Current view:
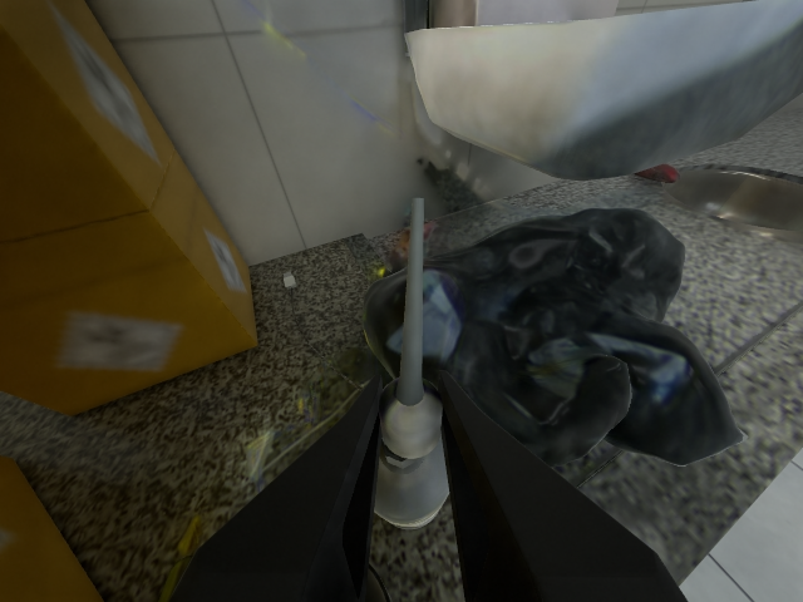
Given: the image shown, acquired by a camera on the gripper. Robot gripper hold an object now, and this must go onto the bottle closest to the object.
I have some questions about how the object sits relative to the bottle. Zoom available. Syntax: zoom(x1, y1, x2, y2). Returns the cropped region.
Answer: zoom(280, 320, 480, 520)
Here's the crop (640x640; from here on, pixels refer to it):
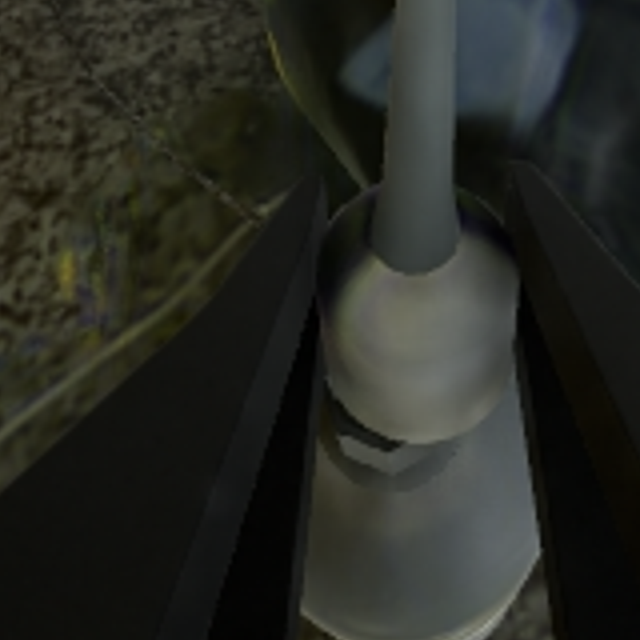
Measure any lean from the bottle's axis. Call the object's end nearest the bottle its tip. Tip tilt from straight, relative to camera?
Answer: 13° toward the camera.
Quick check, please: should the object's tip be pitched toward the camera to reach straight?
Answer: No
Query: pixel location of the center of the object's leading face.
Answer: (418, 344)
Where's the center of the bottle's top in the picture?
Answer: (385, 373)
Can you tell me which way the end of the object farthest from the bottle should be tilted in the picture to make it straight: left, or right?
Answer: Left
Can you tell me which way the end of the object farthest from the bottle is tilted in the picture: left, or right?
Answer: Right
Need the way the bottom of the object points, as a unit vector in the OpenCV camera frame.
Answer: [0.04, 0.83, 0.55]
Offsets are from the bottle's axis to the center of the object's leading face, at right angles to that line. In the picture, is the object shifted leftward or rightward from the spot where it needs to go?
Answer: It's shifted rightward.
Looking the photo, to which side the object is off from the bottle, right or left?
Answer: Right
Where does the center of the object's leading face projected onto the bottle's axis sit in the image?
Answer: (381, 347)
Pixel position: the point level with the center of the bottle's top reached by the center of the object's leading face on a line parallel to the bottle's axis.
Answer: (420, 369)
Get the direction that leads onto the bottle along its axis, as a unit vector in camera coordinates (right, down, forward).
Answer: [0.05, 0.68, 0.73]
